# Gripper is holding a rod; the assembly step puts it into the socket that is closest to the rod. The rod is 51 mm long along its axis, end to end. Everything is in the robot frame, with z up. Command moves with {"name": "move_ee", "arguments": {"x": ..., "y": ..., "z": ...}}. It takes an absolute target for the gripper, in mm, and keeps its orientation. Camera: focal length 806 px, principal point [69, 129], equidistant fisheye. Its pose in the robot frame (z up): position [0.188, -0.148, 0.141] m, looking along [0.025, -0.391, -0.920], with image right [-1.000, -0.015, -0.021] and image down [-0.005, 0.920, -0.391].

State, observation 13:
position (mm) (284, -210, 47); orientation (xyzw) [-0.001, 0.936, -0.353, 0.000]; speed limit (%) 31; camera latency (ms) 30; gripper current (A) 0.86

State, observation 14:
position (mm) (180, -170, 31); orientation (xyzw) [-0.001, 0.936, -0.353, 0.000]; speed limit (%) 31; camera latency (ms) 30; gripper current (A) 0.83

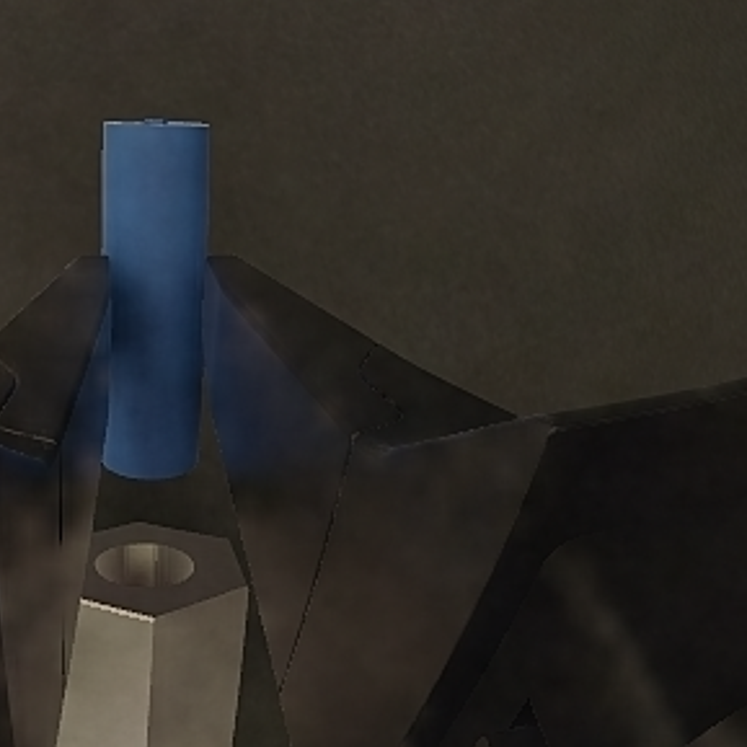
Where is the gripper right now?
(180, -170, 31)

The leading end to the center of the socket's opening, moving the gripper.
{"name": "move_ee", "arguments": {"x": 179, "y": -152, "z": 15}}

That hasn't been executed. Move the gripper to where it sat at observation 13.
{"name": "move_ee", "arguments": {"x": 284, "y": -210, "z": 47}}
